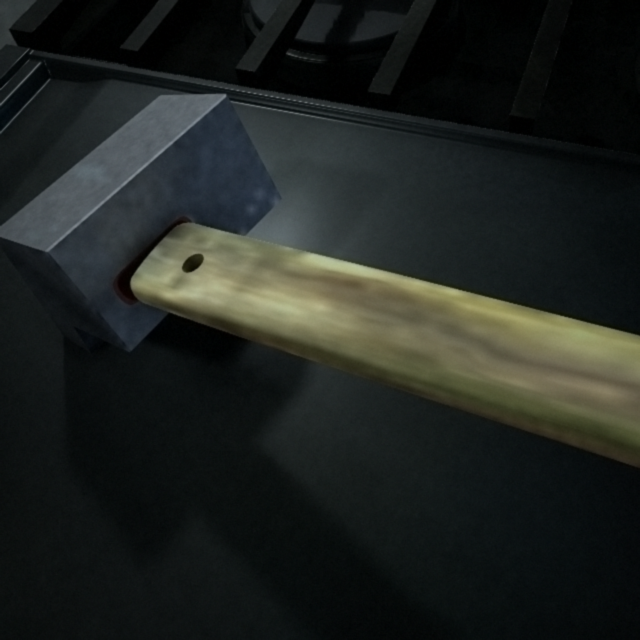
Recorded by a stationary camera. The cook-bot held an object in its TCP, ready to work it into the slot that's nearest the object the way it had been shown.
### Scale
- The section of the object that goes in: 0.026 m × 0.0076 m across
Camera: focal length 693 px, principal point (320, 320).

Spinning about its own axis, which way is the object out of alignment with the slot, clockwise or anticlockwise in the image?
It's out anticlockwise.
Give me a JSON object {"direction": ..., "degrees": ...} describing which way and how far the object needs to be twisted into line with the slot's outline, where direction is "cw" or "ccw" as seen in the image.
{"direction": "cw", "degrees": 6.0}
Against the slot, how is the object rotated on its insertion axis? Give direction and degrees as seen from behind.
Anticlockwise 6.0°
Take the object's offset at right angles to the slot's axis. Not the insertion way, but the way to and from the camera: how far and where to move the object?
2 mm farther from the camera
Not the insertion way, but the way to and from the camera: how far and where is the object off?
2 mm too close to the camera
